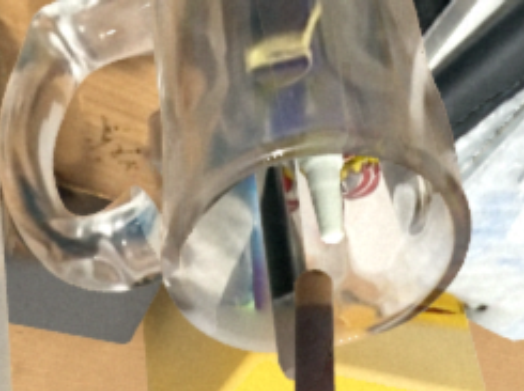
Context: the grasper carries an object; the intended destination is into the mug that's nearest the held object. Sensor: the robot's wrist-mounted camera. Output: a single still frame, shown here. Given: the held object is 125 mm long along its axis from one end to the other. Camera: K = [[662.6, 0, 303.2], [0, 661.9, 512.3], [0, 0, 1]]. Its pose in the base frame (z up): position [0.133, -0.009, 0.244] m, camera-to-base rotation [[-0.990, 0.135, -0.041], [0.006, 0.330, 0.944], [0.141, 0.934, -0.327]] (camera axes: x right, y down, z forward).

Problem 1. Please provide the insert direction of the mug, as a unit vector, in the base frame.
[0.00, 0.00, -1.00]

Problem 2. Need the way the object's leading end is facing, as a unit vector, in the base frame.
[-0.14, 0.00, -0.99]

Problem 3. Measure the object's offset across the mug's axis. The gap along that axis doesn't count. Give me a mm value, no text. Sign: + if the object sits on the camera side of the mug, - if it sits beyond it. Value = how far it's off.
14.7

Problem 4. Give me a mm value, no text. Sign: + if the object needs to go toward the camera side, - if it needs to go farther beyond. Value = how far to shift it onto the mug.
-14.7

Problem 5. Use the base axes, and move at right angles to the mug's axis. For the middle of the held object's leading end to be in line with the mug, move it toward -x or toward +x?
-x

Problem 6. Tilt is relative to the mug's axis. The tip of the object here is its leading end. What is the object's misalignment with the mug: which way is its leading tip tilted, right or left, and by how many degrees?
Right, 8 degrees

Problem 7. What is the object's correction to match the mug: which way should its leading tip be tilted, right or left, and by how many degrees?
Left, 8 degrees

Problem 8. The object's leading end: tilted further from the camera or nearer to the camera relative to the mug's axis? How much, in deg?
1 deg further

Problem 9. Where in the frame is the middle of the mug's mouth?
(318, 270)

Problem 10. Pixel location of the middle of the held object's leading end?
(313, 277)

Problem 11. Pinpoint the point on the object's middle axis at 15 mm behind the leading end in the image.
(314, 339)

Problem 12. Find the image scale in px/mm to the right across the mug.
4.3

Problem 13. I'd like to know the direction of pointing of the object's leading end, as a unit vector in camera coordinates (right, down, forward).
[0.00, -0.94, 0.33]

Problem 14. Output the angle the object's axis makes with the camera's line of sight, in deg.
51

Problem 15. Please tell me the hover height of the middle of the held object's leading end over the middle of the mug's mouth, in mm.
13.3

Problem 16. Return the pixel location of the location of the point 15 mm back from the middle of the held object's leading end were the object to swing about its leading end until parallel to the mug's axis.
(324, 338)

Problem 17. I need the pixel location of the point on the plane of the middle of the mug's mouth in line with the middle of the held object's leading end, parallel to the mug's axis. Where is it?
(304, 227)
